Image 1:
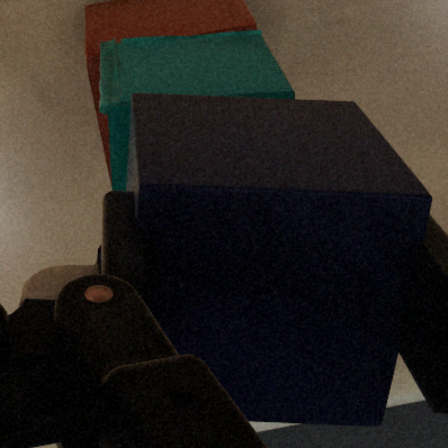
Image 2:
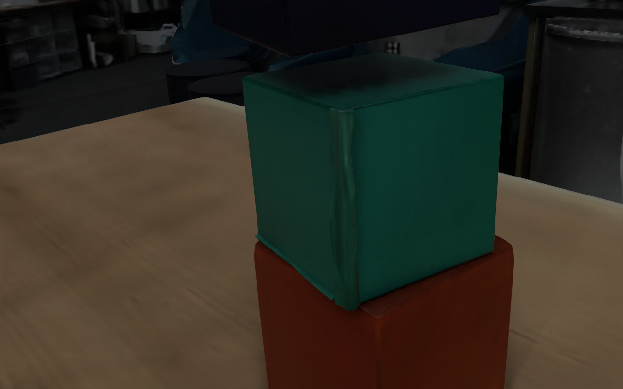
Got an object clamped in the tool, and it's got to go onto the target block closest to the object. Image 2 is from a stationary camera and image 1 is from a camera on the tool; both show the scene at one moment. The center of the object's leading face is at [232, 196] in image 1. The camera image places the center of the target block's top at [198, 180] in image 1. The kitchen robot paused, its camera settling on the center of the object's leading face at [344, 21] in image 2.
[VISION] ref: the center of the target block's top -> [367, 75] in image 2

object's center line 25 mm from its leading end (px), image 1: [247, 248]
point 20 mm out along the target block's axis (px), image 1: [208, 221]
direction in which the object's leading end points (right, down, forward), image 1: [0.03, -0.41, 0.91]
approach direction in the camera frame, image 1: [0.00, -0.47, 0.88]
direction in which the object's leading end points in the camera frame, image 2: [0.10, 0.90, 0.43]
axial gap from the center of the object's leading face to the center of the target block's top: 12.0 mm
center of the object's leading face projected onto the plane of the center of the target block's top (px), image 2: [346, 72]
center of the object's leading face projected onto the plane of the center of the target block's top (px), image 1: [224, 173]

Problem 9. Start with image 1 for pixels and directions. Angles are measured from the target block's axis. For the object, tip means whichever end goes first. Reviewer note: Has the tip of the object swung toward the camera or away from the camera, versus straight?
The tip has swung 4° away from the camera.

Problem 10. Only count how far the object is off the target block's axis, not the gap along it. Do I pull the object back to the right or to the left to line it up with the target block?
left

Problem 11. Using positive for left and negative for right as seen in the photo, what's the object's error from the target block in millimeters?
-6.8 mm

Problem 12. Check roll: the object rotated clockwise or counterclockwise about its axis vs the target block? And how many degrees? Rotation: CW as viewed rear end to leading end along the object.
6 deg clockwise

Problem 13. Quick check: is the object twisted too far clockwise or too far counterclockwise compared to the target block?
clockwise
